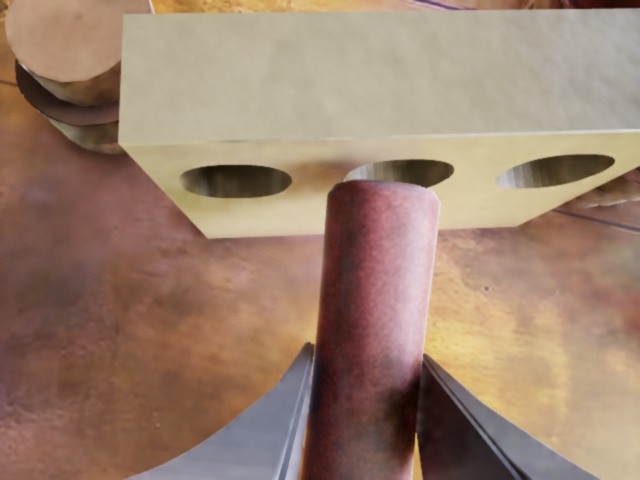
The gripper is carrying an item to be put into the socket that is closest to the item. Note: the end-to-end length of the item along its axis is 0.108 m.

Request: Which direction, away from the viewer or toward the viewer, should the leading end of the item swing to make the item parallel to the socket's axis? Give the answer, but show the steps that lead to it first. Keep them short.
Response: If it were straight, the item would be seen about 72° from end-on
It's seen about 84° from end-on
Its back end leans 84 - 72 = 12° away from the viewer, so its leading end points toward the viewer
Answer: Away
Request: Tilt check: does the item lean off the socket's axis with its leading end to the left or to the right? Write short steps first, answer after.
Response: Leading end at (384, 184)
50 mm back along its center line: (367, 353)
If it were straight, that would be at (398, 360)
The difference has a component of 32.3 px to the left
At about 3.55 px/mm, that's 32.3 / 3.55 = 9.1 mm
Its back end leans asin(9.1 / 50) = 10° that way, so its leading end points to the right
Answer: Right
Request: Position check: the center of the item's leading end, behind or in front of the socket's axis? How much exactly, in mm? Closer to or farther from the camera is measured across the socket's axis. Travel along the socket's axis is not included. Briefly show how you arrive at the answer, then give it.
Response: Leading end at (384, 184), socket at (397, 178)
Gap along the axis ≈ 5.9 mm
Pushed straight in, it lands at (382, 165)
Its miss has a component of 14.3 px toward the viewer
Scale that way ≈ 1.08 px/mm
Offset = 14.3 / 1.08 = 13.2 mm
Answer: In front, 13.2 mm
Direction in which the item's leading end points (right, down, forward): [0.09, -1.00, -0.03]
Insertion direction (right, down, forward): [-0.05, -0.98, 0.20]
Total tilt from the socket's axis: 16°
